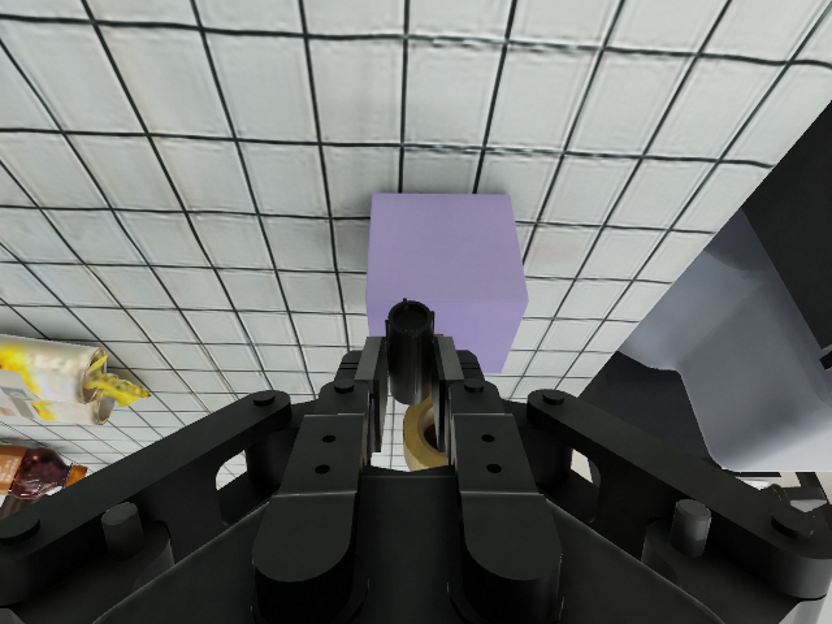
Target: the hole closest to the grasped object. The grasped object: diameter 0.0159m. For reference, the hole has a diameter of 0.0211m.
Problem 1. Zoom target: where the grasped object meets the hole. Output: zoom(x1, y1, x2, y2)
zoom(320, 290, 530, 500)
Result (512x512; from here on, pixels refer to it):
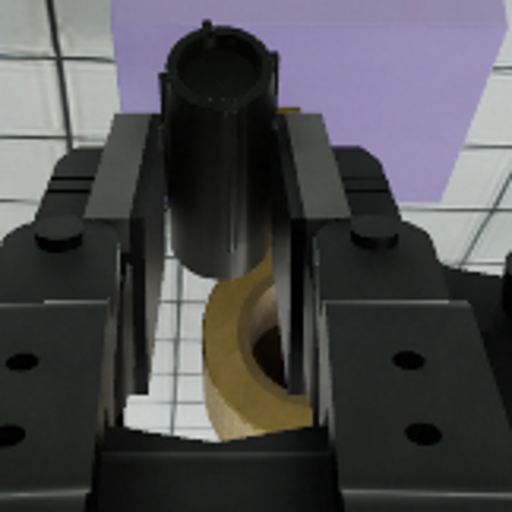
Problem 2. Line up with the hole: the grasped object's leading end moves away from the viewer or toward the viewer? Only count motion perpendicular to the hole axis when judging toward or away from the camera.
Toward
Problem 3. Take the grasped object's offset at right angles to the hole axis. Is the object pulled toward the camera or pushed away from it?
pushed
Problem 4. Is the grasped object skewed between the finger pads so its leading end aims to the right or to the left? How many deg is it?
0°
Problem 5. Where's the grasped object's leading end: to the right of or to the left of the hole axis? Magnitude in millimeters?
16.0 mm left
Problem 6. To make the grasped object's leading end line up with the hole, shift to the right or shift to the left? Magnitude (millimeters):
16.0 mm right
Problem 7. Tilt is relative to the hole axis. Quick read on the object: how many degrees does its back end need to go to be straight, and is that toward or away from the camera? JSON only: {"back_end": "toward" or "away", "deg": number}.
{"back_end": "toward", "deg": 5}
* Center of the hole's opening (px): [310, 333]
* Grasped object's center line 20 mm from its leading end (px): [220, 162]
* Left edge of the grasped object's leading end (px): [169, 229]
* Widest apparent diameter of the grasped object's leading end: 103 px
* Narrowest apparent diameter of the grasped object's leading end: 90 px
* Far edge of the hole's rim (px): [314, 274]
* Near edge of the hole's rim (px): [306, 395]
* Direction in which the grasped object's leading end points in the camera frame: [-0.01, 0.63, 0.78]
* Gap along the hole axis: 25.5 mm
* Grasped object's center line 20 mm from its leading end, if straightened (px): [220, 173]
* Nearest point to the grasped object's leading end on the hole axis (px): [322, 273]
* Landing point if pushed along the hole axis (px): [220, 297]
